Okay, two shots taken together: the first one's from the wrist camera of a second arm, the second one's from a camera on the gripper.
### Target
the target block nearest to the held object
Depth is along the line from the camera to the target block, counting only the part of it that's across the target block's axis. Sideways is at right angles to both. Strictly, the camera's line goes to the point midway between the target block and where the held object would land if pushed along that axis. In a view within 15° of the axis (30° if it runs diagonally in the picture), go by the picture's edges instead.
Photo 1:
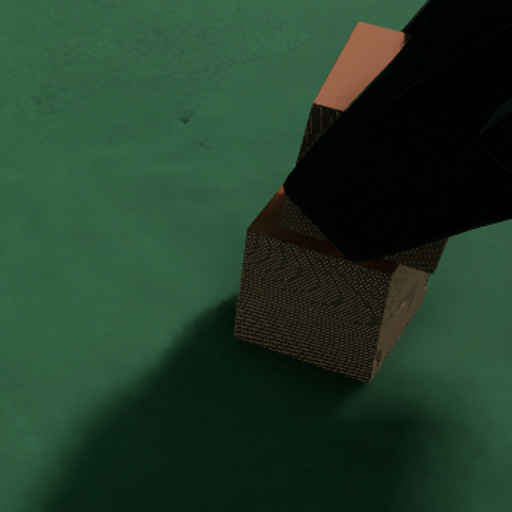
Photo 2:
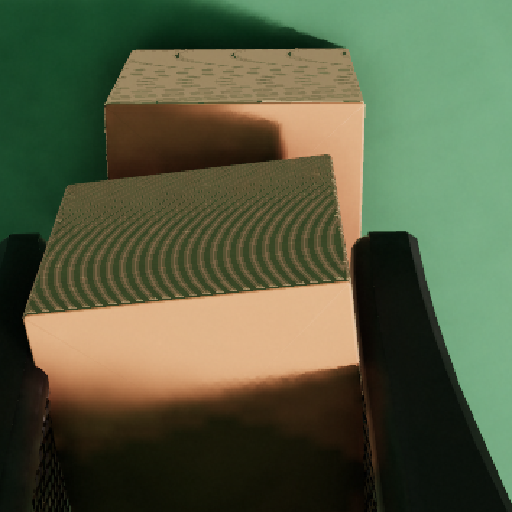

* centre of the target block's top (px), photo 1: [347, 209]
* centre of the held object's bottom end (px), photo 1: [375, 205]
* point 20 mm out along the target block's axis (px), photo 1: [362, 127]
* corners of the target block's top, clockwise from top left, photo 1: [307, 151], [450, 190], [392, 275], [244, 229]
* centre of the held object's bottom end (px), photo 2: [215, 279]
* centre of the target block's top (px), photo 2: [234, 220]
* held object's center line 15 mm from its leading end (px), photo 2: [211, 347]
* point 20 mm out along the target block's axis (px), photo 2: [229, 288]
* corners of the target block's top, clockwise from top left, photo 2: [101, 102], [366, 100], [359, 331], [114, 330]
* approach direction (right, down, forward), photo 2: [0.05, -0.38, 0.92]
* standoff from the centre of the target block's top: 0.0046 m
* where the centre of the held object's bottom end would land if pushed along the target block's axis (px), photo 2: [216, 264]
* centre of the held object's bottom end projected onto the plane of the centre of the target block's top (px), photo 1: [371, 224]
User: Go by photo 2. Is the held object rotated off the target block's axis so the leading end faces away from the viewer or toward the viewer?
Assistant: toward
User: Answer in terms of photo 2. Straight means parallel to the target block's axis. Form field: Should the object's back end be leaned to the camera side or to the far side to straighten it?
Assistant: The back end should be leaned 6° to the camera side.
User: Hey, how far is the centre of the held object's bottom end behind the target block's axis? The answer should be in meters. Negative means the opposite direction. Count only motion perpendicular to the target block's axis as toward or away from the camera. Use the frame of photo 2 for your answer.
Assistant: 0.0060
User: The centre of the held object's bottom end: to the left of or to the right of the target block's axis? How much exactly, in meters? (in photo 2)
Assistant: 0.0017 m left
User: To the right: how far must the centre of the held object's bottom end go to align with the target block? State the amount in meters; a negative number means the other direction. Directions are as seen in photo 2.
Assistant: 0.0017
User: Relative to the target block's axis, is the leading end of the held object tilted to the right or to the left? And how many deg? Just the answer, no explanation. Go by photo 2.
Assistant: 1 degree left
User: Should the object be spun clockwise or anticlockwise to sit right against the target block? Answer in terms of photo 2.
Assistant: clockwise
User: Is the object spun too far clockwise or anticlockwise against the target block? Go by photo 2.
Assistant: anticlockwise
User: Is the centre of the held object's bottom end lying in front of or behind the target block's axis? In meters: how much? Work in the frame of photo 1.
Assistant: 0.0038 m in front
